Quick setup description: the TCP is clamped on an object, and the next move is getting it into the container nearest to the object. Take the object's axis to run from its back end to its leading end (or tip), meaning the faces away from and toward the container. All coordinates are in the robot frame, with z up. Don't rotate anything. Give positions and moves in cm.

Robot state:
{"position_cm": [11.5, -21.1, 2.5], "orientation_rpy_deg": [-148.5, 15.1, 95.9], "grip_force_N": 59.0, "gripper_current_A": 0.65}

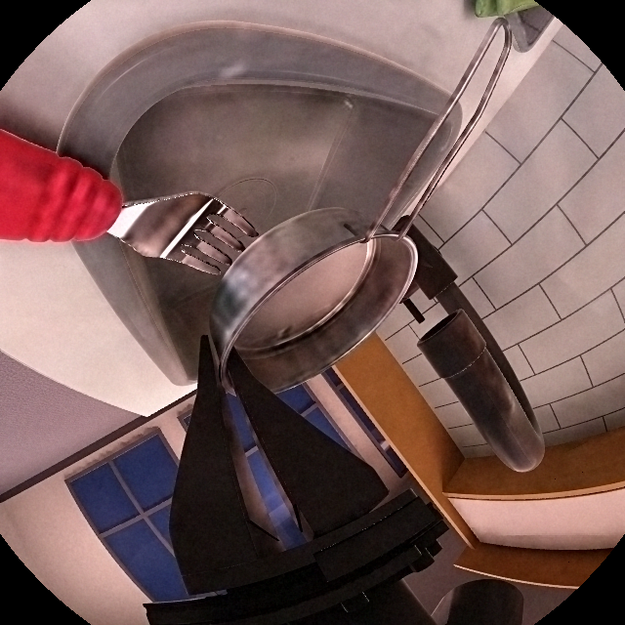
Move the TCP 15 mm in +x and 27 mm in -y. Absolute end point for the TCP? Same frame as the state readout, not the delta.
[13.0, -23.8, 2.5]
